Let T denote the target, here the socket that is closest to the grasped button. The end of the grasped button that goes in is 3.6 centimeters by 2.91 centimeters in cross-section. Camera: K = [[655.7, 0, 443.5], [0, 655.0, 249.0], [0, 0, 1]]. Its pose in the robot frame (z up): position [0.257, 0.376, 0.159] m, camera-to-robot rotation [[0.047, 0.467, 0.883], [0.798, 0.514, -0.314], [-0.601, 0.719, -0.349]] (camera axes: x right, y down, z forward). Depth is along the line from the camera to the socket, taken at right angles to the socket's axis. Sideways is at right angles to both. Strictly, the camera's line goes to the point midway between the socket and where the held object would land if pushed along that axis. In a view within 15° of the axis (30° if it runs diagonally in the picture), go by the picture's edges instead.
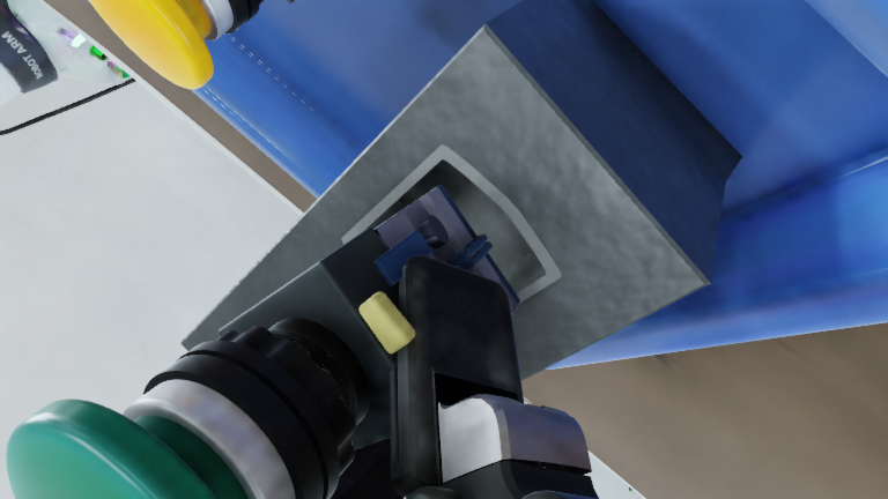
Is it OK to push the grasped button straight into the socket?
No. Tilt the grasped button's tail end 6 degrees right, pivoting on its leading end. Roll it 6 degrees counterclockwise, as seen from its tail end. Shift the grasped button 5.0 mm away from the camera. Then slide it straight in.

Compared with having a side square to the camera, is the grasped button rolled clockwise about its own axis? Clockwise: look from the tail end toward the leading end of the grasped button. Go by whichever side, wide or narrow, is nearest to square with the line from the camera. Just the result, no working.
yes

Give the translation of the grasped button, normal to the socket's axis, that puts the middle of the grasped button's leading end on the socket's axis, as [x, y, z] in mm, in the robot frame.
[4.1, -1.1, 2.6]

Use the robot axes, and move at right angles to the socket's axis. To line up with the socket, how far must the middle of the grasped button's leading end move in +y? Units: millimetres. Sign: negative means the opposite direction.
-1.1

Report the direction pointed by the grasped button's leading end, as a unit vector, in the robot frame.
[0.53, -0.09, -0.84]

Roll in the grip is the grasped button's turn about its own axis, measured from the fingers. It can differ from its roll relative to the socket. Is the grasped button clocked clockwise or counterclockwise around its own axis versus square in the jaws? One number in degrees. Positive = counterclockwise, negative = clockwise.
-7
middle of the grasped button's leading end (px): (429, 271)
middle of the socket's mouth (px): (444, 256)
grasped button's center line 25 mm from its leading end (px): (363, 331)
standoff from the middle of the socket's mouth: 13.1 mm
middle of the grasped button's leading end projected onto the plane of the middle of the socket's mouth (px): (453, 242)
